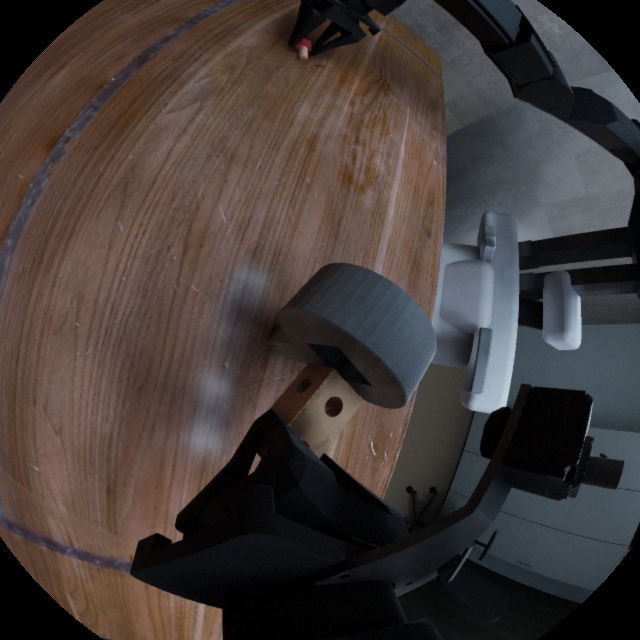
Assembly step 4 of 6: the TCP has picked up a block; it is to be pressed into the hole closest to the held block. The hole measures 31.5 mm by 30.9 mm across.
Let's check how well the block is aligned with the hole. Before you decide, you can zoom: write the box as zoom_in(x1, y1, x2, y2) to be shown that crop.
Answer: zoom_in(270, 290, 430, 450)
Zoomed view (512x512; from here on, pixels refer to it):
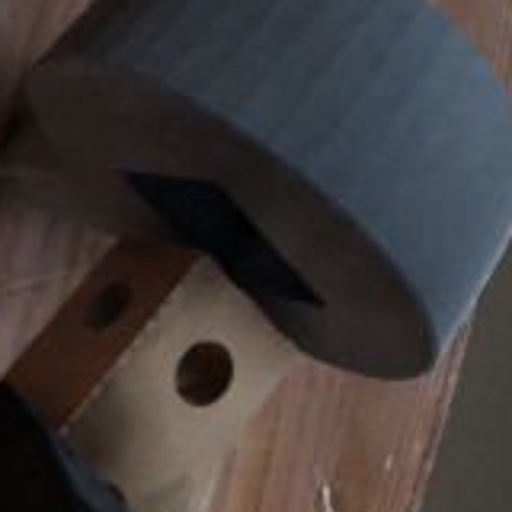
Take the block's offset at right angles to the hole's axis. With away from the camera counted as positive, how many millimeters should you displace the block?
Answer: -21.6 mm
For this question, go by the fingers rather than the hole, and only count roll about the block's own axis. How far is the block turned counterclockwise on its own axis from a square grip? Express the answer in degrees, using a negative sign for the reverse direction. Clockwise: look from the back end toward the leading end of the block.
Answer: -1
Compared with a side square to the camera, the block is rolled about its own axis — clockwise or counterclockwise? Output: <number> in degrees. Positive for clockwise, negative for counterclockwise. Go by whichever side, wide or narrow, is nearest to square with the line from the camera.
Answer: 33
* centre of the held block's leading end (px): [209, 290]
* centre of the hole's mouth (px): [217, 237]
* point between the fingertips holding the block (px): [43, 452]
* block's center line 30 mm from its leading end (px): [110, 416]
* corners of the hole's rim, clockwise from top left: [113, 168], [216, 181], [329, 309], [218, 278]
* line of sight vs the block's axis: 76°
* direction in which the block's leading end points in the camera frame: [0.61, -0.70, 0.38]
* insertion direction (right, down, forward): [0.60, -0.71, 0.37]
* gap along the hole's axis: 3.0 mm
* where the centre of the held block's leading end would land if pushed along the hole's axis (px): [218, 278]
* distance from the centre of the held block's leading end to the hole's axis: 22.1 mm
